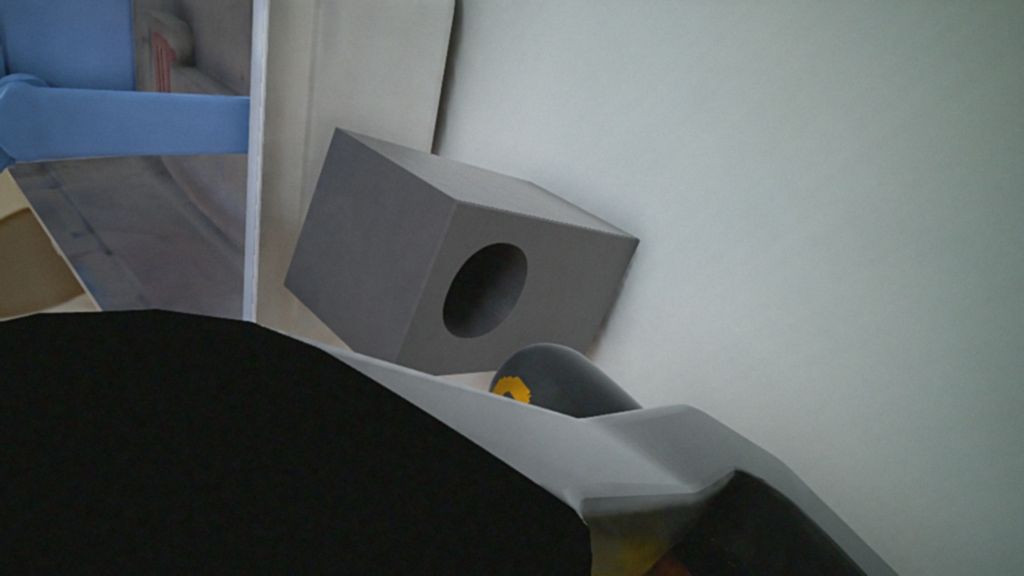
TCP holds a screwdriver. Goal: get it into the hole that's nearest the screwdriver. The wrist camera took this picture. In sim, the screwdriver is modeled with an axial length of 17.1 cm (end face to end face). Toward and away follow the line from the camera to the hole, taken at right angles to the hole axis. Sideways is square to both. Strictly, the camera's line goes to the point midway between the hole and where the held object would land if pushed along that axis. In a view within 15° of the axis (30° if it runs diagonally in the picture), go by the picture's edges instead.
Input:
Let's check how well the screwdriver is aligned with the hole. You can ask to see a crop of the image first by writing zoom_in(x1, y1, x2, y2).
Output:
zoom_in(190, 80, 610, 500)
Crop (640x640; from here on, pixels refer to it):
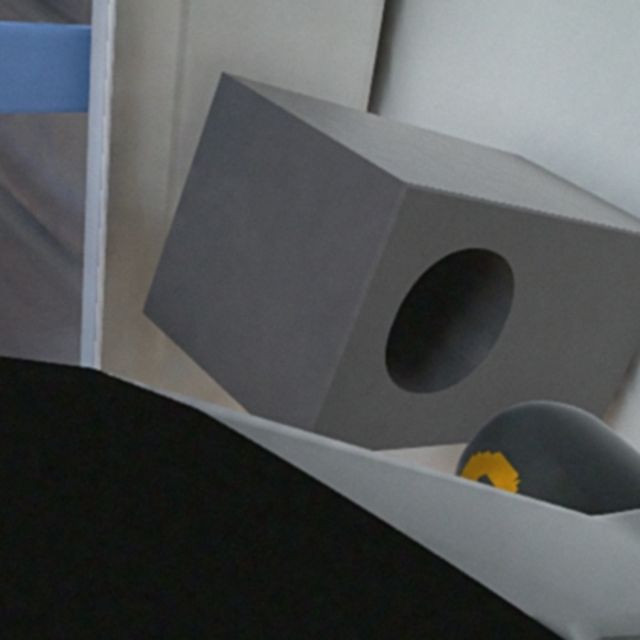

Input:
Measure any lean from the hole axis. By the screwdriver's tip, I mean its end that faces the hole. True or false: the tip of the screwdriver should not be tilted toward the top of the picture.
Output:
True

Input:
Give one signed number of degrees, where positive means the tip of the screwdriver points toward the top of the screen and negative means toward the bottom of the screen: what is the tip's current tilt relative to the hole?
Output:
10

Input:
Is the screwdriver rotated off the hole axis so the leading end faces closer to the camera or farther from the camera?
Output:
farther

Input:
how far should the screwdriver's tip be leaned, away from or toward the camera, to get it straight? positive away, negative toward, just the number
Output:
-7°

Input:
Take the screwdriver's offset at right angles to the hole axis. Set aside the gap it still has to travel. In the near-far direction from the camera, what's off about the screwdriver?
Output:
It's too near the camera.

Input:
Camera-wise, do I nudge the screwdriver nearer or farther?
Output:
farther
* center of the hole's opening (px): (452, 322)
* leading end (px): (505, 445)
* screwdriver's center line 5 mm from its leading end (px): (535, 480)
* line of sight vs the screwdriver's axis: 54°
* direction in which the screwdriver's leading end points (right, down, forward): [-0.52, -0.54, 0.67]
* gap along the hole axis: 21.0 mm
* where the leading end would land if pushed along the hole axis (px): (364, 336)
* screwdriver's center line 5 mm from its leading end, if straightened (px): (544, 475)
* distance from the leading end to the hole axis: 12.9 mm
